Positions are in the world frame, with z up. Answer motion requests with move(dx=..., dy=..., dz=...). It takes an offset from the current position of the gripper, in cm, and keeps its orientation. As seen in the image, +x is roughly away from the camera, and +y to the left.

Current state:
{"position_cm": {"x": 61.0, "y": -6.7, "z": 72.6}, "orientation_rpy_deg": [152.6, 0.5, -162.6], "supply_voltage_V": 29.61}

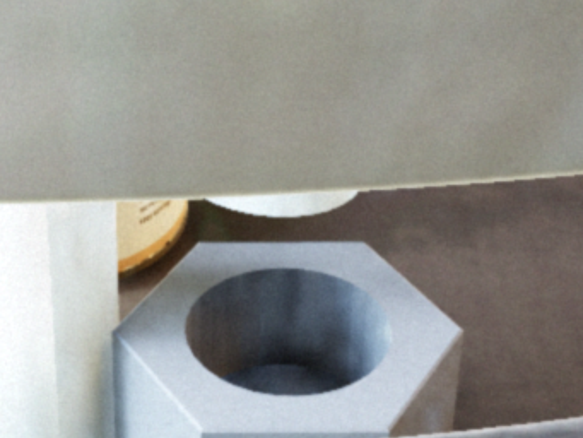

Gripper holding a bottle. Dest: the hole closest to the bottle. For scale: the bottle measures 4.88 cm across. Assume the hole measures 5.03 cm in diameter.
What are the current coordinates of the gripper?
{"x": 61.0, "y": -6.7, "z": 72.6}
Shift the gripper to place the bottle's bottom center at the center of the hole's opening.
move(dx=-2.6, dy=-0.3, dz=-3.2)
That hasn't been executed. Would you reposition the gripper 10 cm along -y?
move(dx=0.0, dy=-10.0, dz=0.0)
